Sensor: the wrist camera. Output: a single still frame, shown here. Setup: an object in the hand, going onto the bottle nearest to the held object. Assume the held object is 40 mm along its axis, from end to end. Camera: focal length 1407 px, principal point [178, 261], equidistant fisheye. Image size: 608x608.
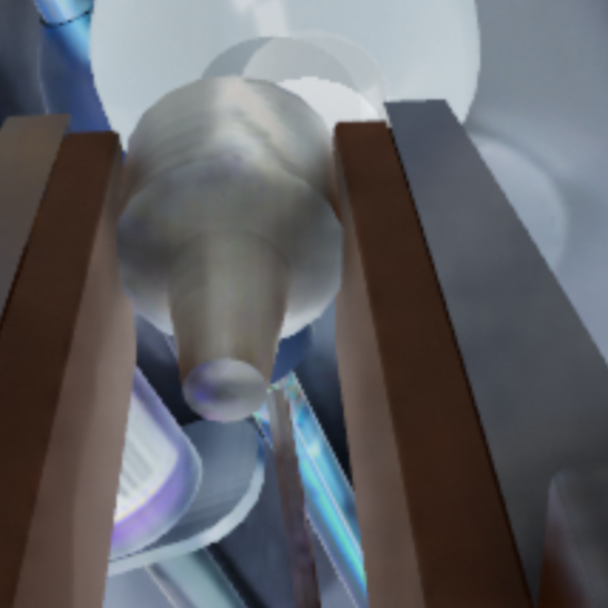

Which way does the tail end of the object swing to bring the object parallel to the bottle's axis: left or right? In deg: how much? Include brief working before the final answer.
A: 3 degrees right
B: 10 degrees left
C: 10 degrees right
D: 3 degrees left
Leading end at [231, 170]
30 mm back along its center line: [219, 547]
If it were straight, that would be at [177, 548]
The difference has a component of 42.2 px right
At about 23.06 px/mm, that's 42.2 / 23.06 = 1.8 mm
Its tail end leans asin(1.8 / 30) = 3° that way, so its leading end points left
So: D
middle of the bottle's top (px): [309, 145]
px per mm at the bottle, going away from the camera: 13.7
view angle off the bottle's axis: 32 degrees
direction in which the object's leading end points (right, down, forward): [0.05, -0.59, 0.80]
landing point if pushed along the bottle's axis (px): [235, 140]
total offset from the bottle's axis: 4.6 mm
